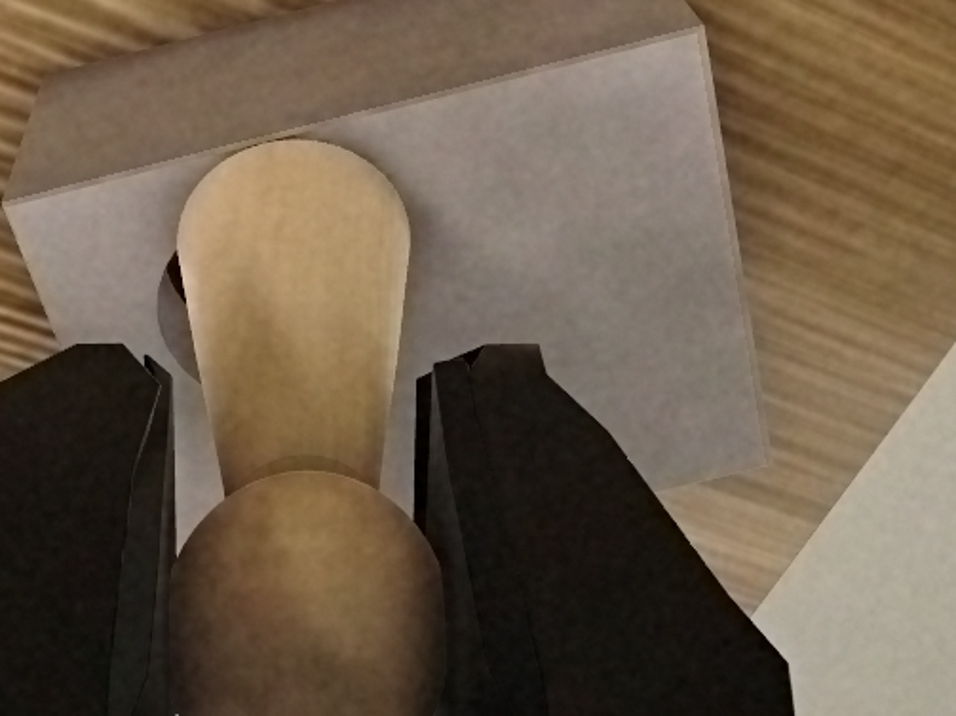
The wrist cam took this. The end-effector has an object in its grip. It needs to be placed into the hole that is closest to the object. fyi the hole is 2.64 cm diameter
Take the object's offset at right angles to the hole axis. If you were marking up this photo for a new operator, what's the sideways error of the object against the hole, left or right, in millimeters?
Right, 2 mm

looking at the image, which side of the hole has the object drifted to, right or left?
right

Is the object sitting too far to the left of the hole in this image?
No

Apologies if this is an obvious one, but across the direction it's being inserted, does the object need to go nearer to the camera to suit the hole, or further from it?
further
